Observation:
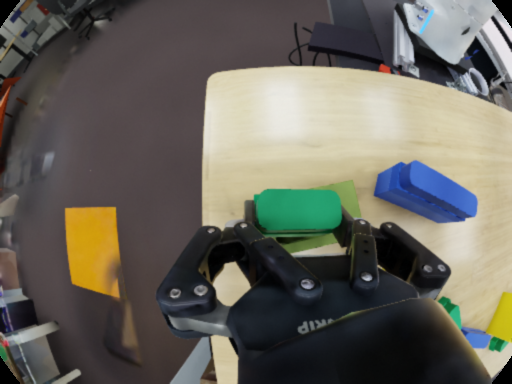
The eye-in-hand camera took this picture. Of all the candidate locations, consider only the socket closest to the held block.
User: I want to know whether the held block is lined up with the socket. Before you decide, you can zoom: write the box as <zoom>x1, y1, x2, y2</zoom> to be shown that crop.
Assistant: <zoom>170, 70, 380, 280</zoom>
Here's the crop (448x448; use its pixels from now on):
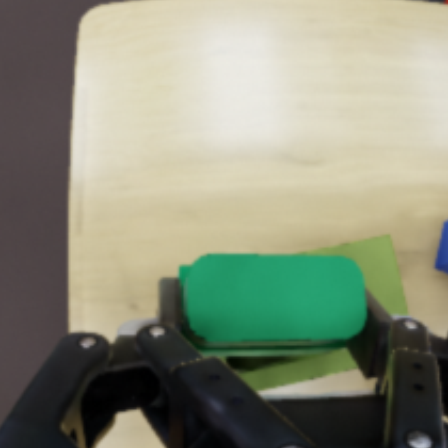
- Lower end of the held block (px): [246, 321]
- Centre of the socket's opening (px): [290, 325]
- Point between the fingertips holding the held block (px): [260, 297]
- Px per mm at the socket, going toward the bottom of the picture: 2.2
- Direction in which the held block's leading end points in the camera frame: [-0.05, 0.26, 0.96]
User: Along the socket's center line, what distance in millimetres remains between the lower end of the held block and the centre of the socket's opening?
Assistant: Hard to tell from nearly end-on: about 5 to 27 mm. A look from the side would help.
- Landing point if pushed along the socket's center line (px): [245, 321]
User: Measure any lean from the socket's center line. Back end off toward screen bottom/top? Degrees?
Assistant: Toward screen top, 6°
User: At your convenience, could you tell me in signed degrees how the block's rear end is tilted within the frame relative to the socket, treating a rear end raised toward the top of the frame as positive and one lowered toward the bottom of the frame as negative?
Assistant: +6°
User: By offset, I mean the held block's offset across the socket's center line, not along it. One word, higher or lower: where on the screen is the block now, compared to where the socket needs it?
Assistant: higher
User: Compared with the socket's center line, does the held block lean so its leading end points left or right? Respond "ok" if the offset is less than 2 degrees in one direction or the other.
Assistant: Left
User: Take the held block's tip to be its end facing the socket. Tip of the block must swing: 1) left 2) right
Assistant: 2
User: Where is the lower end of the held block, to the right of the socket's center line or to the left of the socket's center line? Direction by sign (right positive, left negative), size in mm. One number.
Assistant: -21.2
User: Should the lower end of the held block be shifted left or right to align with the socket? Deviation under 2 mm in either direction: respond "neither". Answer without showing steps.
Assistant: Right
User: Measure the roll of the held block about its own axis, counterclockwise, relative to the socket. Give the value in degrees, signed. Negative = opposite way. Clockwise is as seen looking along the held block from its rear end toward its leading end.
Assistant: -11
